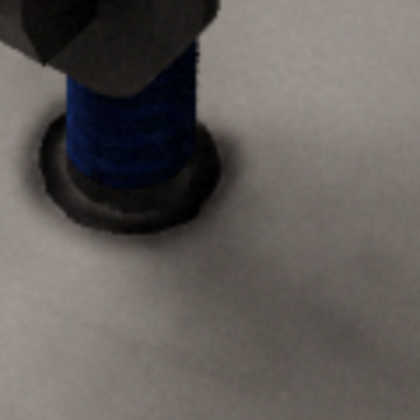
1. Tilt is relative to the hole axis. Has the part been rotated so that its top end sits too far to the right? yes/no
no
